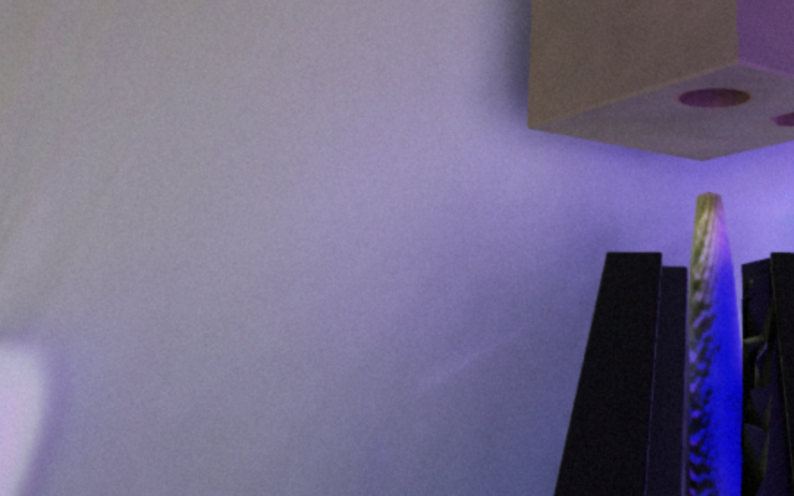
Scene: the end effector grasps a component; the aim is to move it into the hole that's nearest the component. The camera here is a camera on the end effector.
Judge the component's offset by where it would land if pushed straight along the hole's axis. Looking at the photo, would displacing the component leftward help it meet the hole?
No

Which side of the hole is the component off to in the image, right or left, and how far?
Left, 1 mm

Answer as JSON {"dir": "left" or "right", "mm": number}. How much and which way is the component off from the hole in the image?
{"dir": "left", "mm": 1}

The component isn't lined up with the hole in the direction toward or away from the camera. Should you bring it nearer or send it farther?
Farther
